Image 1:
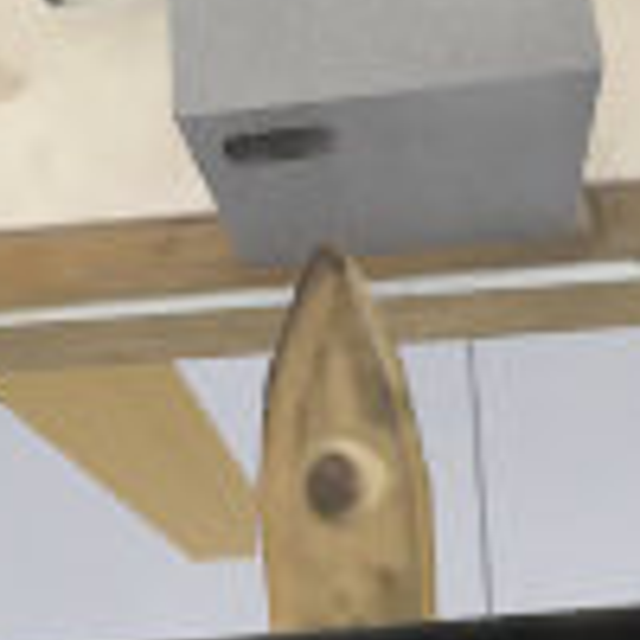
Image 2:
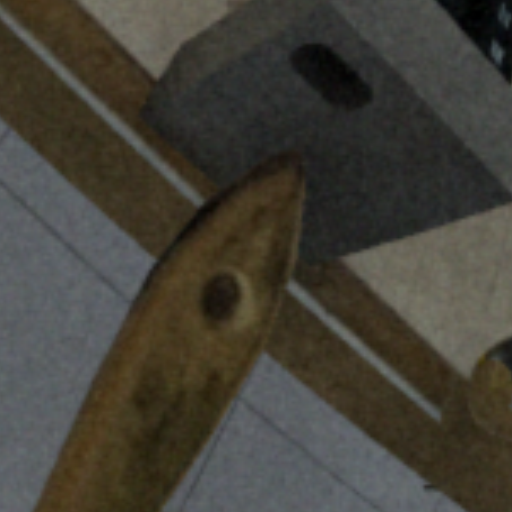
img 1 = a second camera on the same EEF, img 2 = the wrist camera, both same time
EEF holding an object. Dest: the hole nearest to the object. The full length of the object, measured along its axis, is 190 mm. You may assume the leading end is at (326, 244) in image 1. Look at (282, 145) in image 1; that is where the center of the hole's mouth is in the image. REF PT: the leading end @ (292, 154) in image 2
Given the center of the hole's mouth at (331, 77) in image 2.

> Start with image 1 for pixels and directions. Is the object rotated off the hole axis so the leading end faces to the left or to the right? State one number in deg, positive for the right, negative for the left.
0
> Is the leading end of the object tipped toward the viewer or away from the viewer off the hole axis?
toward
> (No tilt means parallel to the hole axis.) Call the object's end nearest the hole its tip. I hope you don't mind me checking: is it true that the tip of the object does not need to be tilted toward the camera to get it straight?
Yes
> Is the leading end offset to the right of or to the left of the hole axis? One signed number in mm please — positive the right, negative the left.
+5.1
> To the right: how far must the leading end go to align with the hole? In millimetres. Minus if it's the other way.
-5.1
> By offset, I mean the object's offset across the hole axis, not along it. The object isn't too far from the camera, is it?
Yes, it is.
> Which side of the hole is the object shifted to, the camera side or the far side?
The far side, 8.9 mm.
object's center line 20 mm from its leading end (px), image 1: (337, 386)
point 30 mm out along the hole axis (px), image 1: (297, 355)
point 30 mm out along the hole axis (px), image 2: (277, 202)
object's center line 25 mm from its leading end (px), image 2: (235, 264)
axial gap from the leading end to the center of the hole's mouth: 11.7 mm
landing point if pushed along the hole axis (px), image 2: (311, 109)
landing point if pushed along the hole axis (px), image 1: (320, 169)
